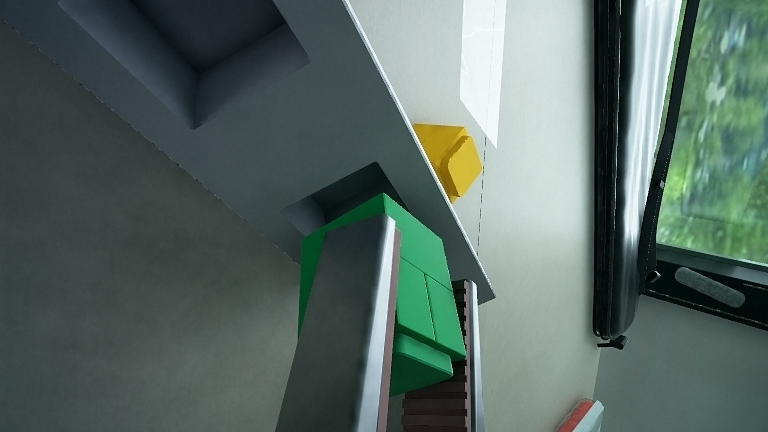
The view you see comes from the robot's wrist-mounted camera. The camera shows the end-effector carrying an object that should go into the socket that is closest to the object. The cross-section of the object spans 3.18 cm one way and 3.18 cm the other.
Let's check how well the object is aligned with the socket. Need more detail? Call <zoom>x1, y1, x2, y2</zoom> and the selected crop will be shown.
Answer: <zoom>160, 60, 460, 360</zoom>
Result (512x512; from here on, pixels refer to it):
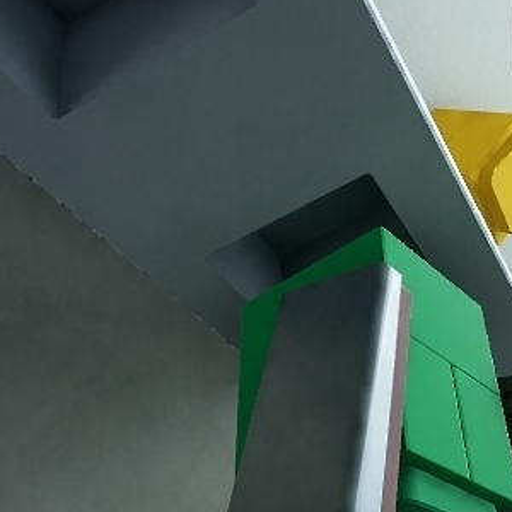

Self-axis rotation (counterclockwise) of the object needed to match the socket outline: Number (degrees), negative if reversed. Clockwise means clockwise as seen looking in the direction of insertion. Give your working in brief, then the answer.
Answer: Across its leading end, its midline runs from (300, 339) to (435, 269)
Matched to the socket, that would run from (288, 331) to (445, 279)
So it's rolled about 14° counterclockwise
=> -14

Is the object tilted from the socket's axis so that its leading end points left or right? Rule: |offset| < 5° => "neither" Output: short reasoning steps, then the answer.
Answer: Leading end at (364, 306)
10 mm back along its center line: (368, 352)
If it were straight, that would be at (376, 349)
The difference has a component of 8.6 px left
At about 5.71 px/mm, that's 8.6 / 5.71 = 1.5 mm
Its back end leans asin(1.5 / 10) = 9° that way, so its leading end points right
=> right

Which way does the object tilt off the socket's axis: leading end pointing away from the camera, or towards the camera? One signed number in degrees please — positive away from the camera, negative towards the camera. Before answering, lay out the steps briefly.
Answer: If it were straight, the object would be seen about 52° from end-on
It's seen about 55° from end-on
Its back end leans 55 - 52 = 3° away from the camera, so its leading end points towards the camera
=> -3

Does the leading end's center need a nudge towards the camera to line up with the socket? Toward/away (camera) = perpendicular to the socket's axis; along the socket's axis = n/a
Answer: yes

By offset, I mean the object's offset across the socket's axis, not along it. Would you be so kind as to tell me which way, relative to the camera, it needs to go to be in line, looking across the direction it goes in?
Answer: Toward the camera
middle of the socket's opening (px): (328, 268)
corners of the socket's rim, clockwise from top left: (201, 258), (369, 171), (437, 277), (295, 345)
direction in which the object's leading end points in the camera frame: [-0.09, -0.78, 0.62]
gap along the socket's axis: 7.6 mm
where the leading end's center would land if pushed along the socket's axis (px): (355, 276)
